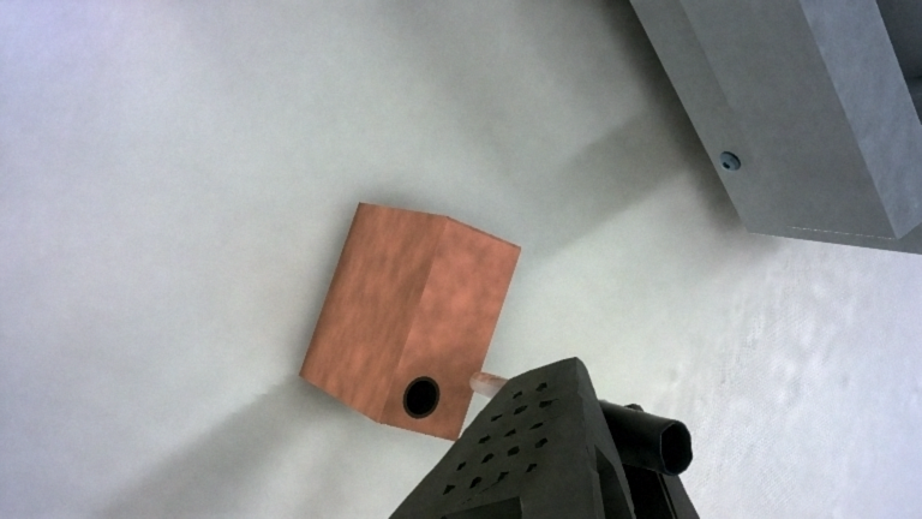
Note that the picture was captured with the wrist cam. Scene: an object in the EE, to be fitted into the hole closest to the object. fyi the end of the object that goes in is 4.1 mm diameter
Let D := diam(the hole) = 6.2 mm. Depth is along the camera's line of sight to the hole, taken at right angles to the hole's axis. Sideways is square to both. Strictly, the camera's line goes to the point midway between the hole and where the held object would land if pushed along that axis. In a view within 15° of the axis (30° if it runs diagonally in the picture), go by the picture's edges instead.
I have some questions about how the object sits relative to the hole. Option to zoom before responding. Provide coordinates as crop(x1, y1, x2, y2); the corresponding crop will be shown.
crop(360, 270, 520, 430)
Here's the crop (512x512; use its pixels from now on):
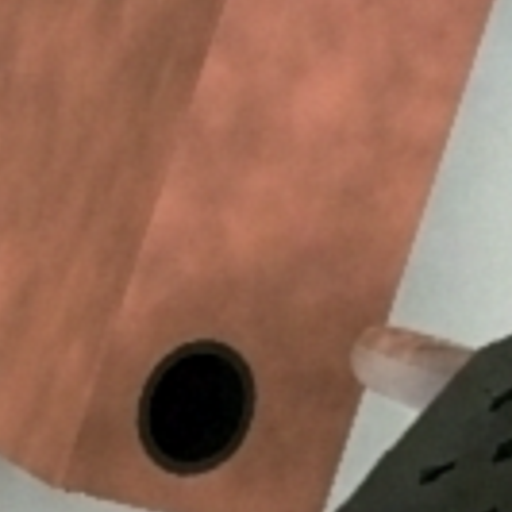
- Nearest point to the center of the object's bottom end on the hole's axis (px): (291, 455)
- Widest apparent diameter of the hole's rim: 114 px
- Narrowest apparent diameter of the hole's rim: 92 px
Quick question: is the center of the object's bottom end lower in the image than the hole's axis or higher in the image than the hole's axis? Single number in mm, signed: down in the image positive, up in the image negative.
-6.5
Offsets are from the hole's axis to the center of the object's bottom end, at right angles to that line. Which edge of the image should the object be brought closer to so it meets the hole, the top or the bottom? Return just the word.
bottom
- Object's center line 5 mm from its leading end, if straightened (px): (423, 377)
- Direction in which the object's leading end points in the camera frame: [-0.58, -0.06, 0.81]
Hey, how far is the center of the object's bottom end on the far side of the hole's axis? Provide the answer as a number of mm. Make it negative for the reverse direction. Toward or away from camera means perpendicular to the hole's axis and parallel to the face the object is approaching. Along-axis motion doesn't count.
2.0
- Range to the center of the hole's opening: 16.0 cm
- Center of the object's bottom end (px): (369, 354)
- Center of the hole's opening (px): (197, 408)
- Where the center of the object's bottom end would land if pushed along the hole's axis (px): (273, 313)
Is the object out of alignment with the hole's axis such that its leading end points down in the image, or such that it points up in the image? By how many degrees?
Down, 5°
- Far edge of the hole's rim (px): (239, 427)
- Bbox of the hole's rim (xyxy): [148, 352, 245, 463]
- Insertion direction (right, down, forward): [-0.54, -0.12, 0.84]
